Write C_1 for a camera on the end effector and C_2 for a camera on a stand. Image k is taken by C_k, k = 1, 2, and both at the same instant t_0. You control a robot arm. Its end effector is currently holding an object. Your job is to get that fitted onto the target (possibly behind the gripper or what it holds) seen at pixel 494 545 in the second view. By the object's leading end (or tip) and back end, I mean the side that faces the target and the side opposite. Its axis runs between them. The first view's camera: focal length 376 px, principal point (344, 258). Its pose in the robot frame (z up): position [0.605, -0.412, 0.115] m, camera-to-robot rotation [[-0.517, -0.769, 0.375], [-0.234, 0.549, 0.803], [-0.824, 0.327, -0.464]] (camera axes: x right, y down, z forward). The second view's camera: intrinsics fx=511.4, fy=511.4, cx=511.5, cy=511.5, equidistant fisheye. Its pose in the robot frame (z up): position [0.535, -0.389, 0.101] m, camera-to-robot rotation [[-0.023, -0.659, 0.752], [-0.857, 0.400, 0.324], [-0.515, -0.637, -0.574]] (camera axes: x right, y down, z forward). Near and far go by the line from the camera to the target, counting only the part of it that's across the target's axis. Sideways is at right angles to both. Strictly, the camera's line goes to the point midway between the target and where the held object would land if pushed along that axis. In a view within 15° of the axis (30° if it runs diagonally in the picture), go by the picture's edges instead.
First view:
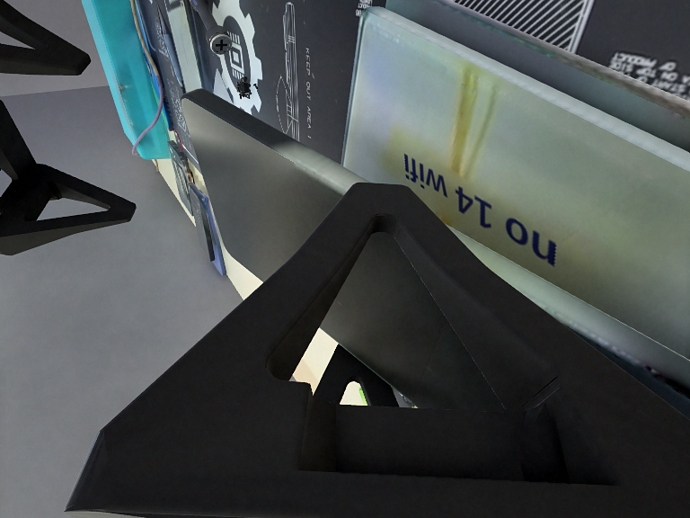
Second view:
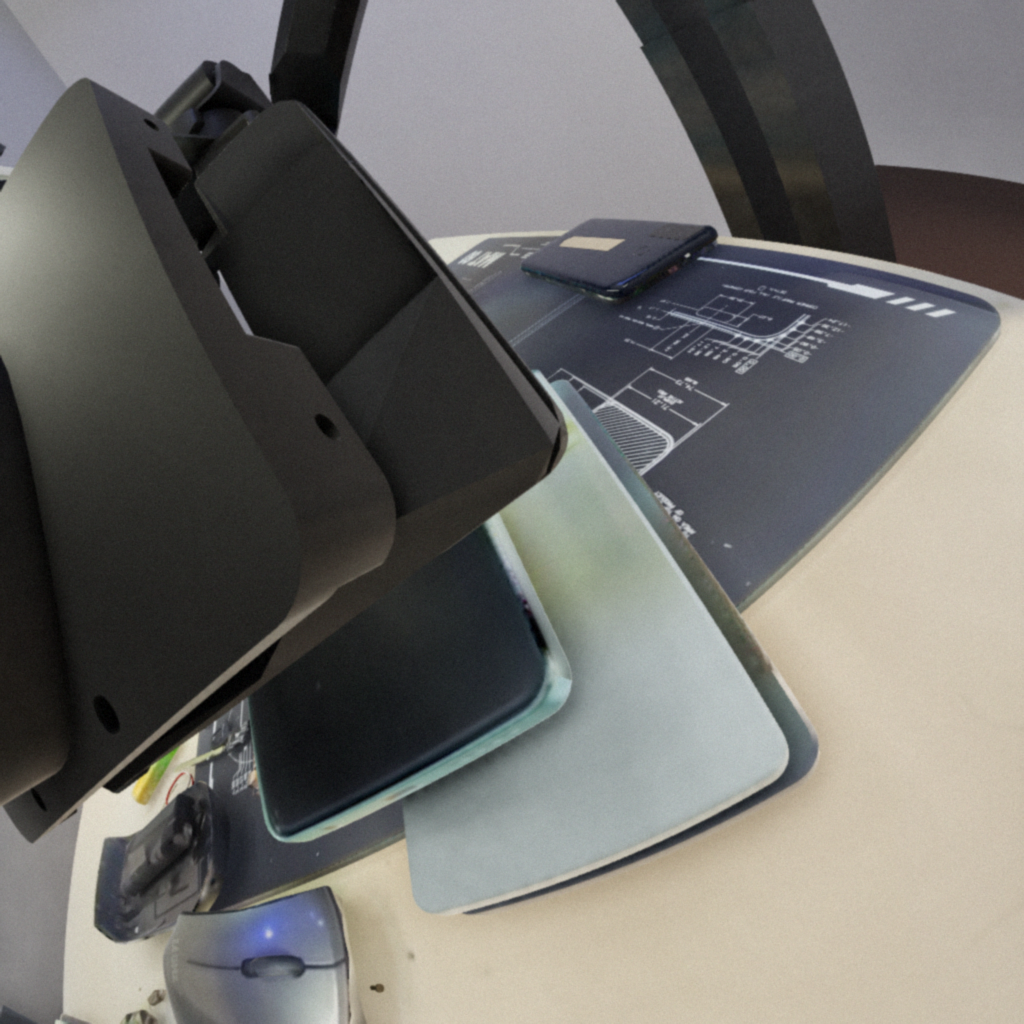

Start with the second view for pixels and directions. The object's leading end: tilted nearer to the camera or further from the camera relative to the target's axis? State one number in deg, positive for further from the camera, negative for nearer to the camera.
+13
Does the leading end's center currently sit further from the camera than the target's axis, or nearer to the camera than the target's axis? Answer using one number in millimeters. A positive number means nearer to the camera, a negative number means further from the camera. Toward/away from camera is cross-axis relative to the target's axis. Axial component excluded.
-28.0
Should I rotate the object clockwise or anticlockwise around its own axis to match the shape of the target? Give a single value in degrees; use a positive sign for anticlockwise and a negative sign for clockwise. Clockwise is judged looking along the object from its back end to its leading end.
0
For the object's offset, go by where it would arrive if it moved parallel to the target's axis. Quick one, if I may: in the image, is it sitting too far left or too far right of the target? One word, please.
left
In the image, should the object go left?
No
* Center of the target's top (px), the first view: (504, 227)
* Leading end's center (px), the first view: (374, 282)
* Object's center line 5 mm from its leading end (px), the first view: (364, 291)
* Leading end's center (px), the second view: (343, 496)
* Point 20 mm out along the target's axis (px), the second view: (450, 495)
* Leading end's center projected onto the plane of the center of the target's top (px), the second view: (406, 556)
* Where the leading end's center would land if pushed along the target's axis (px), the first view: (433, 255)
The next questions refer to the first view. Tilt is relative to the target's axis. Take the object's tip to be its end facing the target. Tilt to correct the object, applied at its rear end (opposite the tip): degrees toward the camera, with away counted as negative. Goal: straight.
-4°
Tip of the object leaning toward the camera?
No
